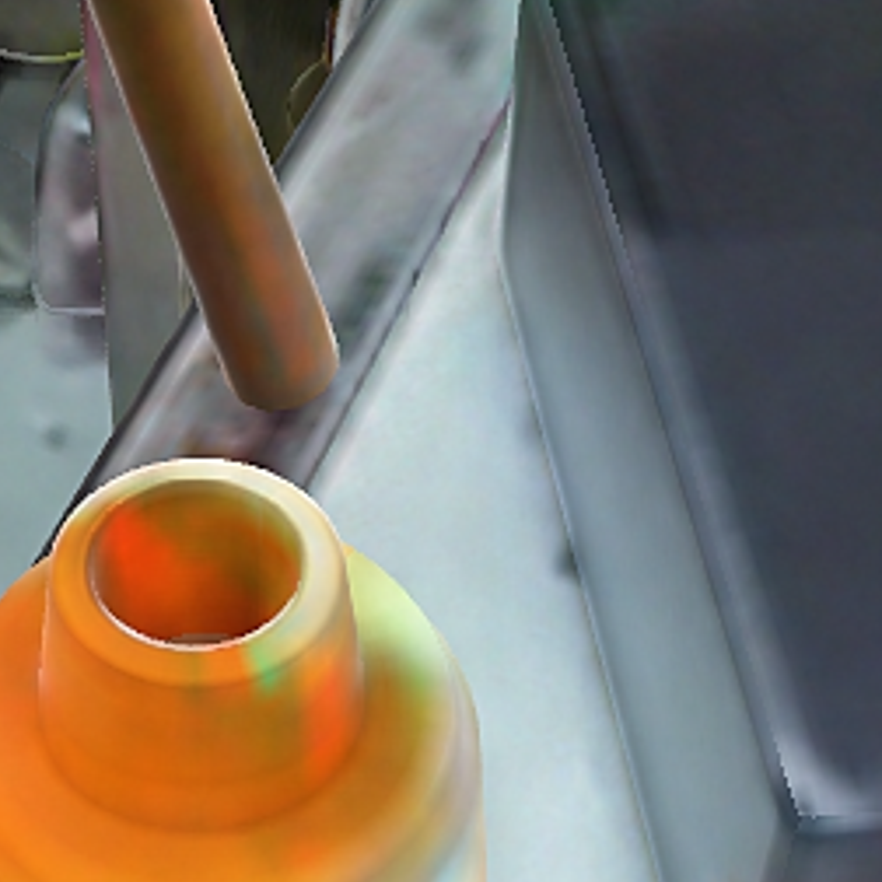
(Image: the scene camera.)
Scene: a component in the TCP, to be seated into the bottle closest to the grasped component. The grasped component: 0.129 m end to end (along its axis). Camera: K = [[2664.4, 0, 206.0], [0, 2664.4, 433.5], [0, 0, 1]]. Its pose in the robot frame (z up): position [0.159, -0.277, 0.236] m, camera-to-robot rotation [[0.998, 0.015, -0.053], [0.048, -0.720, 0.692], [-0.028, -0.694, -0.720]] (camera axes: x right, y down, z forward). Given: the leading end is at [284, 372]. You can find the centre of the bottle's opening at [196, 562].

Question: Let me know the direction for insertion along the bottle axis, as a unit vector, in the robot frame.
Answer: [0.00, 0.00, -1.00]
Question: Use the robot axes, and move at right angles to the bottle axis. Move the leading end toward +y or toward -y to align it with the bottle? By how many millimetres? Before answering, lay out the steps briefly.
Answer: Move to the right ≈ -5.9 mm, along [1.00, 0.06, 0.00]
Move further from the camera ≈ 7.3 mm, along [-0.06, 1.00, 0.00]
y: -5.9 × 0.06 + 7.3 × 1.0 = 6.9 mm
=> +y, 6.9 mm
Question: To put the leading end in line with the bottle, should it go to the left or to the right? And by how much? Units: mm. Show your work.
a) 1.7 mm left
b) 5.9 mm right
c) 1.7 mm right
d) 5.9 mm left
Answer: Leading end at [284, 372], bottle at [196, 562]
Gap along the axis ≈ 25.3 mm
Pushed straight in, it lands at [286, 642]
Its miss has a component of 88.0 px to the right
Scale that way ≈ 14.86 px/mm
Offset = 88.0 / 14.86 = 5.9 mm
=> d
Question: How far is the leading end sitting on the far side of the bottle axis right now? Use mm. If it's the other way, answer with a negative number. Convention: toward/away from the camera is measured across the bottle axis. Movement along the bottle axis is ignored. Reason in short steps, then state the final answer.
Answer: Leading end at [284, 372], bottle at [196, 562]
Gap along the axis ≈ 25.3 mm
Pushed straight in, it lands at [286, 642]
Its miss has a component of 83.3 px nearer to the camera
Scale that way ≈ 11.34 px/mm
Offset = 83.3 / 11.34 = 7.3 mm
=> -7.3
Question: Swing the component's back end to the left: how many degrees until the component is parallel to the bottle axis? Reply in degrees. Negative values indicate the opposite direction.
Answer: -9
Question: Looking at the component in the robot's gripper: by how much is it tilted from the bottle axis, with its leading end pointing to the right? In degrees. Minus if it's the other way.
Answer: +9
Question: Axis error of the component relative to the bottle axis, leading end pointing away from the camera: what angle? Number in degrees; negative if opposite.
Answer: +12
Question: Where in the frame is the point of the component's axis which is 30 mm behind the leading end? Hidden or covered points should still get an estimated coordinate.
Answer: [190, 47]
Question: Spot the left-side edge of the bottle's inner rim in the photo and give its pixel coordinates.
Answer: [88, 565]
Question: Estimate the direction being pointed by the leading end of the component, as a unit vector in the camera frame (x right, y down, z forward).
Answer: [0.18, 0.52, 0.83]
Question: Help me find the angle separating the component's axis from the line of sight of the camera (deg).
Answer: 34 deg
